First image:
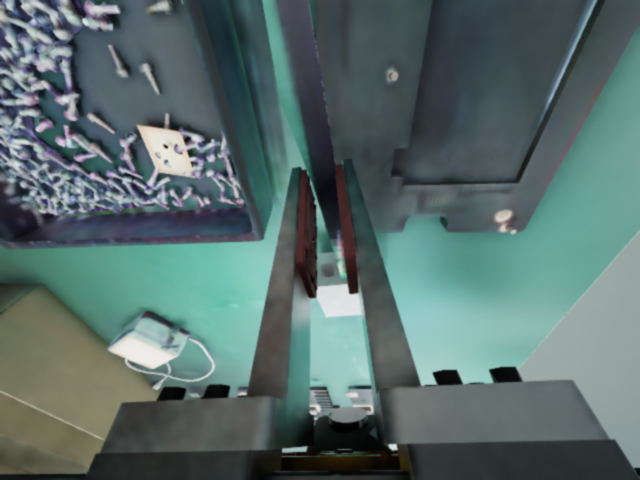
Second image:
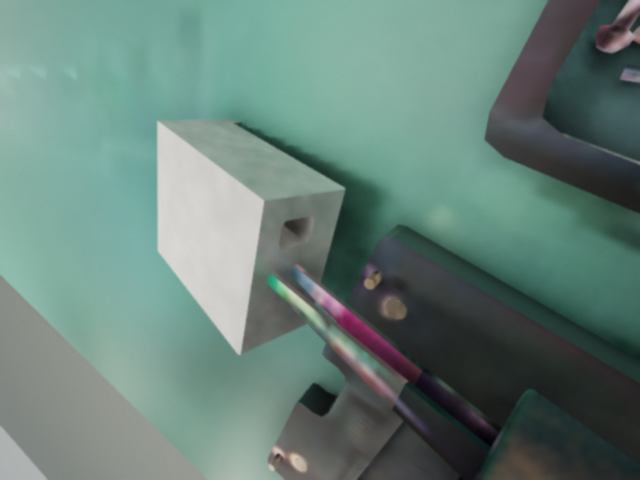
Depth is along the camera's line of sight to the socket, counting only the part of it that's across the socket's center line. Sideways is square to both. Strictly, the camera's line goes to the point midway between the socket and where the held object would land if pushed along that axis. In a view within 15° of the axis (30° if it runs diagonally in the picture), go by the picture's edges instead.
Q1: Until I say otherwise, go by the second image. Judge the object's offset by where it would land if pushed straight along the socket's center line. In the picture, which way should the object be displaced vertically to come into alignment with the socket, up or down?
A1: Up
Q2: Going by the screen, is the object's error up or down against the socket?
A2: The error is down on the screen.
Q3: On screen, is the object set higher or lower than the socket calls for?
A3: lower
